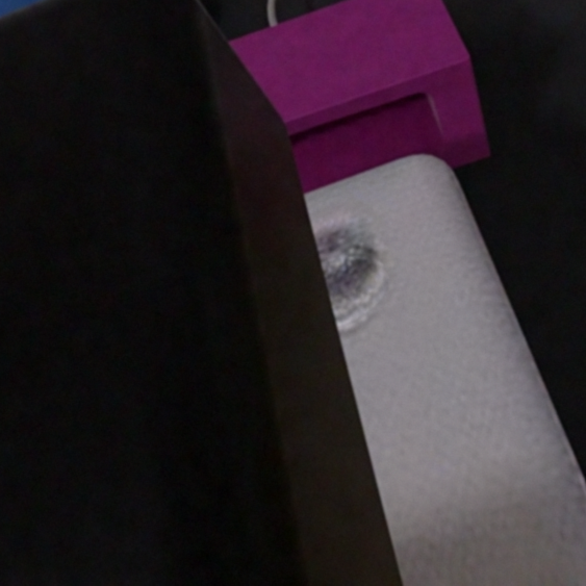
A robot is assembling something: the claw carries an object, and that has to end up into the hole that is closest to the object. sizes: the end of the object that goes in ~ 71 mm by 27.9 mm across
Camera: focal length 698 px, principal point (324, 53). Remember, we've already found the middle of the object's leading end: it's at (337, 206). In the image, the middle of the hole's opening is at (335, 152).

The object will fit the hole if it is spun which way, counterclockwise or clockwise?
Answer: clockwise
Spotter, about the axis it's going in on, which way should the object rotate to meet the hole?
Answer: Clockwise
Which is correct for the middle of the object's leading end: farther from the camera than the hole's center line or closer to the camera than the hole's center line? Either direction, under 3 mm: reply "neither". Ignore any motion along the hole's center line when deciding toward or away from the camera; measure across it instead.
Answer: closer
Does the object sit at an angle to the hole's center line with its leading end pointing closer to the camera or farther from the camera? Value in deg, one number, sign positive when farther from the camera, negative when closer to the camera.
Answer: 4
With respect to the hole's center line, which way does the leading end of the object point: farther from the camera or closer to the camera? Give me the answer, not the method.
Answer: farther
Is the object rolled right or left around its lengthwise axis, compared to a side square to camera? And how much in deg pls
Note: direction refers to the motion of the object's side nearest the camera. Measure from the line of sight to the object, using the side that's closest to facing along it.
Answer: 10° left
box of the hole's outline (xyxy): [217, 87, 445, 210]
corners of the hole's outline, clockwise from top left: (217, 159), (429, 87), (445, 144), (251, 210)
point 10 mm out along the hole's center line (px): (340, 174)
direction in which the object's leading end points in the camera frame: [-0.17, -0.61, 0.78]
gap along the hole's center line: 0.0331 m
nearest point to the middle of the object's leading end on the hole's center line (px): (355, 232)
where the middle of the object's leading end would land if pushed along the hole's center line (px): (319, 125)
